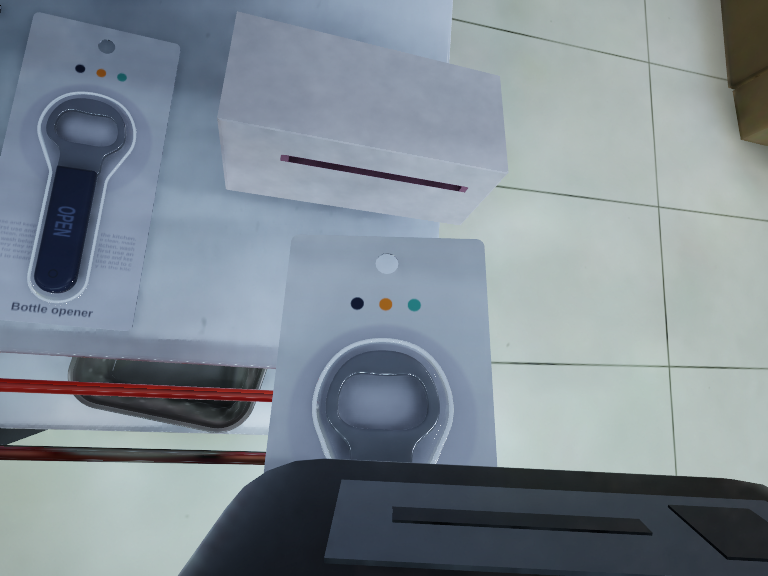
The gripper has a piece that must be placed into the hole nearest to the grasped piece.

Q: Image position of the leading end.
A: (387, 237)

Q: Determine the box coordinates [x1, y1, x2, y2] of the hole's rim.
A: [288, 155, 462, 191]

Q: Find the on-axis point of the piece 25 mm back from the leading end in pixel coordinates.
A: (385, 299)

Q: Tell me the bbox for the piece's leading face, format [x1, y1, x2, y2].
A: [293, 234, 482, 239]

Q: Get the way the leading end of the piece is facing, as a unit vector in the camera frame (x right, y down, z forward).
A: [0.03, -0.93, 0.37]

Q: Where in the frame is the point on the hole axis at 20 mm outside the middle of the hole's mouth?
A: (377, 216)

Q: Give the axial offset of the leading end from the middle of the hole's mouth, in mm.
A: 35 mm

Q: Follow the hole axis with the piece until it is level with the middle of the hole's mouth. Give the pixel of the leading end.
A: (389, 159)

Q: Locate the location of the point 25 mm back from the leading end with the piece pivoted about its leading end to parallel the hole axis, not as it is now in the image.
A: (386, 300)

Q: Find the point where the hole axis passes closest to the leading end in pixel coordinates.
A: (376, 248)

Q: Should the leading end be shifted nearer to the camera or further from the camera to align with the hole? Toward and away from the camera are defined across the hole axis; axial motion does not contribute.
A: further

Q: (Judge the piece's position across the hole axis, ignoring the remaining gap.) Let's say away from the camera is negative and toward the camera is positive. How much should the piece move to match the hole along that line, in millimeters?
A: -10 mm

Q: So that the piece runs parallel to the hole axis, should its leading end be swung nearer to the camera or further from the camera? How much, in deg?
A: nearer, 2°

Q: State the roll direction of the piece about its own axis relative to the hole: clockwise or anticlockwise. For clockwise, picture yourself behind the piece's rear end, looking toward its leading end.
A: anticlockwise

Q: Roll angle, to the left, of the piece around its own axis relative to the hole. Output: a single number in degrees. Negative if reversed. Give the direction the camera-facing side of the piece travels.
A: +15
